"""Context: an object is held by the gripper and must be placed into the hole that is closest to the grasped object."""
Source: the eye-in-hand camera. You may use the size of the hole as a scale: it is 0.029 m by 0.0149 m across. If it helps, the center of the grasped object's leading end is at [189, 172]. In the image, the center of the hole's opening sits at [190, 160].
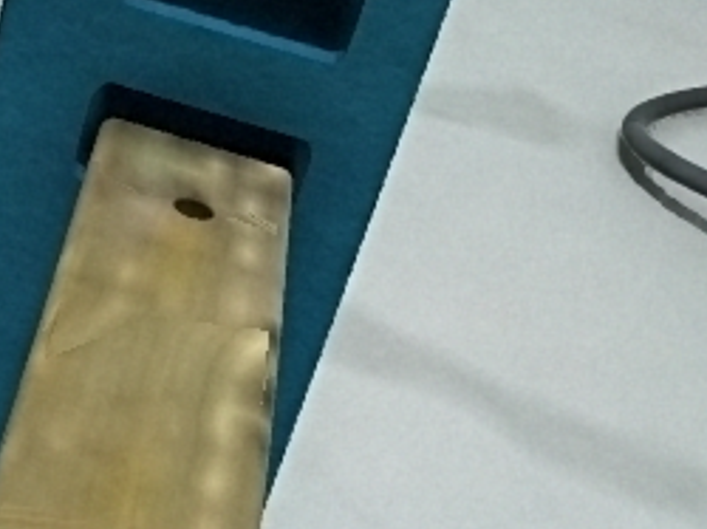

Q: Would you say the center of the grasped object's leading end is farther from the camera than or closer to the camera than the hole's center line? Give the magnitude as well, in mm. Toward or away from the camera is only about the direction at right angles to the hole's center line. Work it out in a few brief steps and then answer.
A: Leading end at [189, 172], hole at [190, 160]
Gap along the axis ≈ 7.3 mm
Pushed straight in, it lands at [196, 146]
Its miss has a component of 15.4 px closer to the camera
Scale that way ≈ 6.97 px/mm
Offset = 15.4 / 6.97 = 2.2 mm
=> Closer, 2.2 mm
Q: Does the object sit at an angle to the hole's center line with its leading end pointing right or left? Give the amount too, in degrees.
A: Left, 1 degree
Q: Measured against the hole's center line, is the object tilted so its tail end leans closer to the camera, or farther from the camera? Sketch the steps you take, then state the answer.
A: Leading end at [189, 172]
50 mm back along its center line: [140, 394]
If it were straight, that would be at [129, 404]
The difference has a component of 12.0 px closer to the camera
At about 8.49 px/mm, that's 12.0 / 8.49 = 1.4 mm
Its tail end leans asin(1.4 / 50) = 2° that way, so its leading end points farther from the camera
=> Closer
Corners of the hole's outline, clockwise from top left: [96, 77], [316, 143], [282, 241], [69, 177]
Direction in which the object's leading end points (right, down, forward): [0.12, -0.40, 0.91]
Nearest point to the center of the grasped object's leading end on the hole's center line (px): [183, 186]
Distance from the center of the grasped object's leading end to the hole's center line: 2.2 mm
